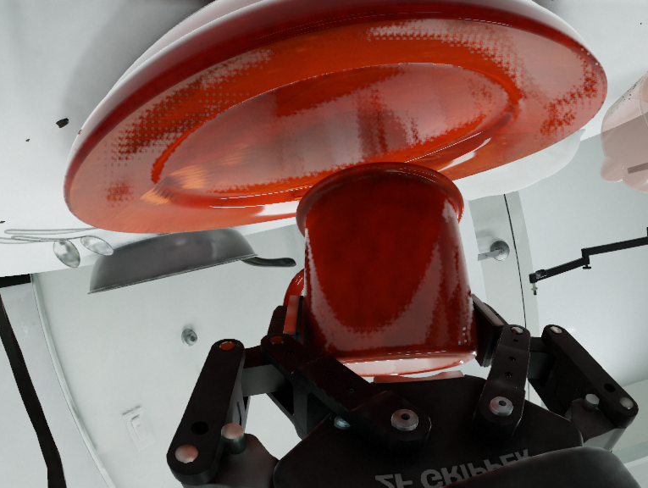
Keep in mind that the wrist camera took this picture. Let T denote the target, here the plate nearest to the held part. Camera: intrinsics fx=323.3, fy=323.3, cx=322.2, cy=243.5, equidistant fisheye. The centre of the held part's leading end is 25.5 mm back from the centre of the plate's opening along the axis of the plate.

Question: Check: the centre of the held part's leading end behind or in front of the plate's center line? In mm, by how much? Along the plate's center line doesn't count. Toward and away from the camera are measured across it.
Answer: Can't tell exactly from this view: probably between 8.0 mm behind and 20.0 mm behind. I'd look again from closer, or from another side.
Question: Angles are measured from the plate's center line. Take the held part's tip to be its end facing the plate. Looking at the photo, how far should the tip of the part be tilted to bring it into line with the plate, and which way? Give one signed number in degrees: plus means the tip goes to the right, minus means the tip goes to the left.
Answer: -8°
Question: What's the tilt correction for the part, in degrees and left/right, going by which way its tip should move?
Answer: 8° left
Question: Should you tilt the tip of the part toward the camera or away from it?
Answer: toward
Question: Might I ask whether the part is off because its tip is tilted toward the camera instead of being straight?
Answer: No
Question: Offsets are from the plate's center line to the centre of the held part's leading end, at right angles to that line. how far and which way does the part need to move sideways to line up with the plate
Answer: 21.8 mm left
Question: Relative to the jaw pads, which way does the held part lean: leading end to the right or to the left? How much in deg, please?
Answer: 0 deg
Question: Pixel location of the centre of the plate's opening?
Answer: (328, 177)
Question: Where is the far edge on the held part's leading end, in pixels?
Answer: (379, 255)
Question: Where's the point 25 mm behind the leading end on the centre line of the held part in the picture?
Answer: (384, 258)
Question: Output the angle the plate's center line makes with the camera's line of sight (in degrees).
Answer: 79 deg
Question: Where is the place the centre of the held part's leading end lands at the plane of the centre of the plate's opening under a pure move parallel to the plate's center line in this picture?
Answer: (369, 173)
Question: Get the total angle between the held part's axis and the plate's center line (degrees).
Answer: 31 deg
